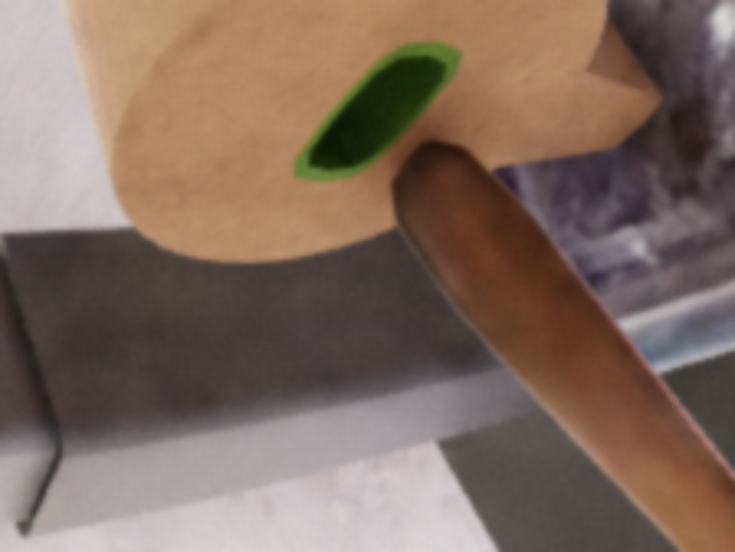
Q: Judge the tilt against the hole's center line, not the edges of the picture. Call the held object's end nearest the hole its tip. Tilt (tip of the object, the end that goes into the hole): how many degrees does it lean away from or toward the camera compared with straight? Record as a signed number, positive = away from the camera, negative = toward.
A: -3°
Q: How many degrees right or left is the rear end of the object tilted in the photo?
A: 10° right.
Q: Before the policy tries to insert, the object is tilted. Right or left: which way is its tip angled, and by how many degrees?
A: Left, 10 degrees
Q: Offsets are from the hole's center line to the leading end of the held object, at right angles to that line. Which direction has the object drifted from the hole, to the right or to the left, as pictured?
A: It has drifted to the right.
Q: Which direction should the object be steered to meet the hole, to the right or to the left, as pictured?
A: It should be steered to the left.
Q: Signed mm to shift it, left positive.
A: 1.4 mm
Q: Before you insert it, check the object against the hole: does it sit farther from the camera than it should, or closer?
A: Farther
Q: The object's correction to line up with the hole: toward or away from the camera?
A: Toward
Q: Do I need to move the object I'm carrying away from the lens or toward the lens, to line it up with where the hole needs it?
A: I need to move it toward the lens.
